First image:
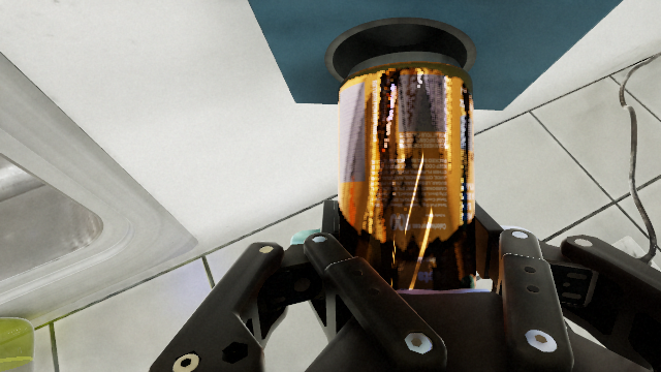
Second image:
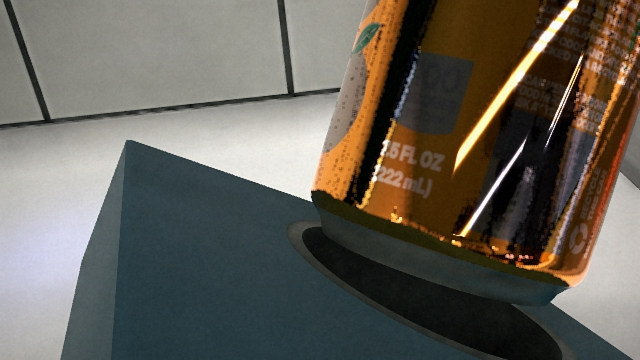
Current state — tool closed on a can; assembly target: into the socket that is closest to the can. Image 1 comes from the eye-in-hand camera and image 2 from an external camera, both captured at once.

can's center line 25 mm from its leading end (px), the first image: (403, 129)
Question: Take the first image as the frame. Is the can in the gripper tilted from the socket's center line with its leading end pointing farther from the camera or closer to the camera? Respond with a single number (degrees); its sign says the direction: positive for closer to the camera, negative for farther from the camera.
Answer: 8
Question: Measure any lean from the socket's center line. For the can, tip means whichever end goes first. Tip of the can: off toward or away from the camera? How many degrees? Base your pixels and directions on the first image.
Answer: Toward, 8°
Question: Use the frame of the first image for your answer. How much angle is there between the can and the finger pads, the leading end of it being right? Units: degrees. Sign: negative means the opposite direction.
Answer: 1
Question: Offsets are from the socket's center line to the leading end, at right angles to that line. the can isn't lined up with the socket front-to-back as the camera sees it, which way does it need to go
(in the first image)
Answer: back, away from the camera
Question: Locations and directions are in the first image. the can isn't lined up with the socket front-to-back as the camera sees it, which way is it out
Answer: forward, toward the camera
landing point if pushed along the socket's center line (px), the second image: (421, 285)
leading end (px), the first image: (402, 73)
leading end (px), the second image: (430, 265)
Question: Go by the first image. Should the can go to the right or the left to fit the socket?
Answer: It should go to the left.
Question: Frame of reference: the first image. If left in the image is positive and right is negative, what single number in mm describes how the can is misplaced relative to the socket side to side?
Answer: -2.4 mm
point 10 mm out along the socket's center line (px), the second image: (447, 244)
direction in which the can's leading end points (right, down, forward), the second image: [-0.29, 0.96, 0.04]
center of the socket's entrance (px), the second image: (428, 286)
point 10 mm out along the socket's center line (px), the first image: (396, 85)
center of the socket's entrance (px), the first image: (397, 64)
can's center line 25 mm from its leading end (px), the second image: (465, 151)
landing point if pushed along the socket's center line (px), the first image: (402, 63)
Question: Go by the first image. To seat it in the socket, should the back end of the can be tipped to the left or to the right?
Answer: left
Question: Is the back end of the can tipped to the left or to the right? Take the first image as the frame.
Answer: right
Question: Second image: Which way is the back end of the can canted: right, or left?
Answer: It's canted left.
